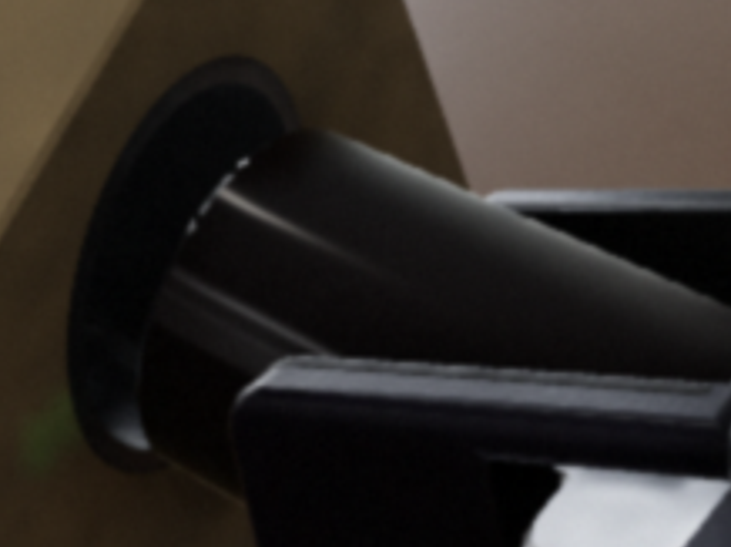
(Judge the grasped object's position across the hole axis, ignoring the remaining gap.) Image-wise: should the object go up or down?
Up
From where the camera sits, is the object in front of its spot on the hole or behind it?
behind
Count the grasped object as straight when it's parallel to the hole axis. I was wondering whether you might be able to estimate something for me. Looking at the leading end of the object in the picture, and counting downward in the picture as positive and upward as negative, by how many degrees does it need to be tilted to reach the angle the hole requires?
+8°
